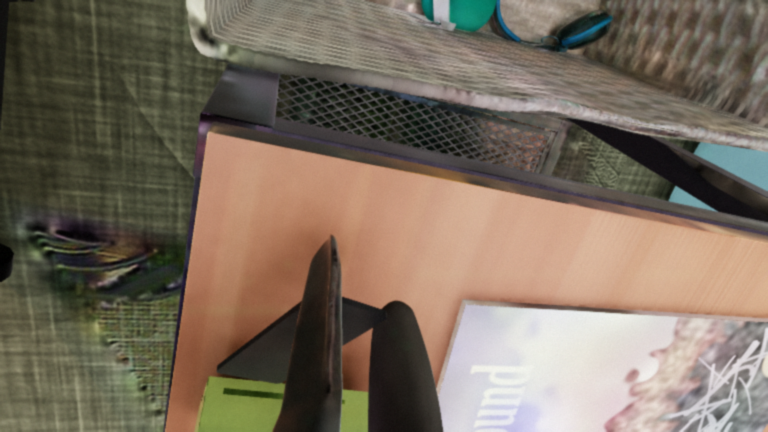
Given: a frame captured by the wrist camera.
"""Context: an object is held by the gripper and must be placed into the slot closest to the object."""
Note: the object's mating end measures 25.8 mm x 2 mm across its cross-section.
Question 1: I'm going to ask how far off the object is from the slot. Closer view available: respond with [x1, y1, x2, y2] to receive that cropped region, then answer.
[40, 122, 350, 432]
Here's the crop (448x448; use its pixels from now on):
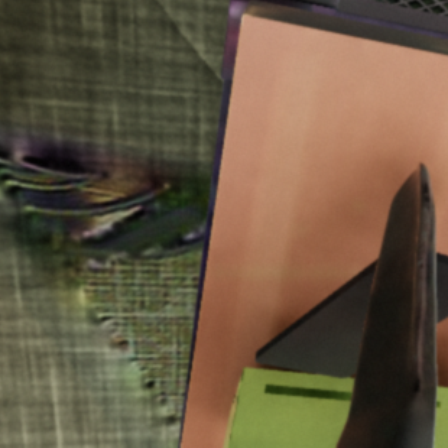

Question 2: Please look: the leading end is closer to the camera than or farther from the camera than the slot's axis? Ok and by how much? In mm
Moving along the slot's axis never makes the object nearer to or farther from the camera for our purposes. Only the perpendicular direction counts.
9.0 mm closer

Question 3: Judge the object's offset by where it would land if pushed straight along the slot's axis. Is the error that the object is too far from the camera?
No

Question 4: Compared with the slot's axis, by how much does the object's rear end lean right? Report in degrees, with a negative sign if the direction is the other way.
17

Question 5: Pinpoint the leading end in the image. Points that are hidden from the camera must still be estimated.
(300,367)

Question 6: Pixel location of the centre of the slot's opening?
(310,392)

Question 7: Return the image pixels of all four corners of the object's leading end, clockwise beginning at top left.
(253,354), (345,371), (345,379), (252,362)

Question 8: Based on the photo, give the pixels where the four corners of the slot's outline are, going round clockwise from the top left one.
(265,384), (353,392), (353,401), (264,393)

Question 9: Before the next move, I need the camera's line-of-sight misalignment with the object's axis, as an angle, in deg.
31

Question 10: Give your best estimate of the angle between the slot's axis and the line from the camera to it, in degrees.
21

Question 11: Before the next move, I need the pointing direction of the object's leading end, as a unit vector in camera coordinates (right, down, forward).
[-0.63, 0.51, 0.59]

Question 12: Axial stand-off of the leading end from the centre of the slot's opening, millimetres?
36.2 mm

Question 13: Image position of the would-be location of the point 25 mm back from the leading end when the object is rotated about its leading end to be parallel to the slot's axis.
(319,325)

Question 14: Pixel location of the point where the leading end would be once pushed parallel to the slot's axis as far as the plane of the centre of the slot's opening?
(280,414)
